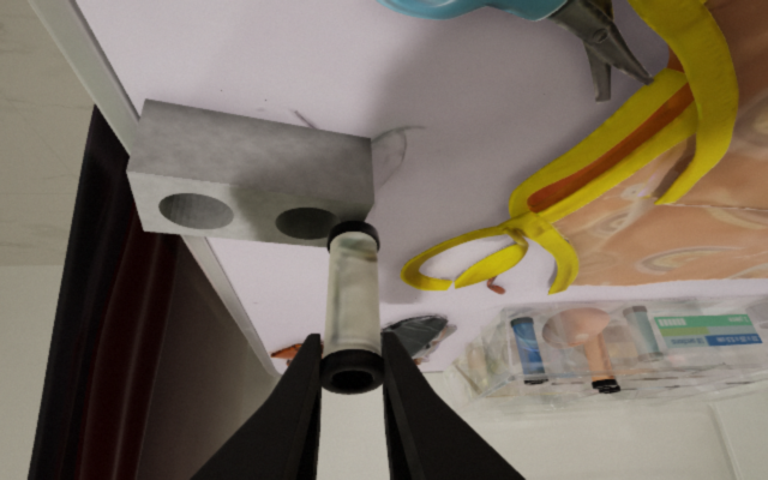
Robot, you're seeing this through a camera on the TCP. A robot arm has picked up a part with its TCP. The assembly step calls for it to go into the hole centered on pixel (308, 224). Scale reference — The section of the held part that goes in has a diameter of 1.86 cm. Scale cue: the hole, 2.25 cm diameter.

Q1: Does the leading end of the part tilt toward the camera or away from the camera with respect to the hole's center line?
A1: away
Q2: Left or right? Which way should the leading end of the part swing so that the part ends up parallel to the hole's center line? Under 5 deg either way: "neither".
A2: neither
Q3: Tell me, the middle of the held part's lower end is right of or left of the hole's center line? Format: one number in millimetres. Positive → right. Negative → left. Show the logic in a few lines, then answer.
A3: Leading end at (353, 238), hole at (308, 224)
Gap along the axis ≈ 3.9 mm
Pushed straight in, it lands at (353, 228)
Its miss has a component of 44.8 px right
Scale that way ≈ 2.84 px/mm
Offset = 44.8 / 2.84 = 15.8 mm
Answer: 15.8
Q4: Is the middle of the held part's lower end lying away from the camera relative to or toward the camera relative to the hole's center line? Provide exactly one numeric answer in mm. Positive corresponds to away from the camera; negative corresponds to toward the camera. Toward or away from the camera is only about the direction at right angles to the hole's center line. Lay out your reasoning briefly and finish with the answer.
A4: Leading end at (353, 238), hole at (308, 224)
Gap along the axis ≈ 3.9 mm
Pushed straight in, it lands at (353, 228)
Its miss has a component of 4.1 px away from the camera
Scale that way ≈ 1.4 px/mm
Offset = 4.1 / 1.4 = 2.9 mm
Answer: 2.9
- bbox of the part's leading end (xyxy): [327, 219, 379, 255]
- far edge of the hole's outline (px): (309, 239)
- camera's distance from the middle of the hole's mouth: 15.5 cm
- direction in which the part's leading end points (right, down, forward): [-0.07, -0.73, 0.68]
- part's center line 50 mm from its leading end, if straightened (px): (358, 383)
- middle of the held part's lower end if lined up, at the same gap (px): (308, 234)
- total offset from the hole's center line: 16.1 mm
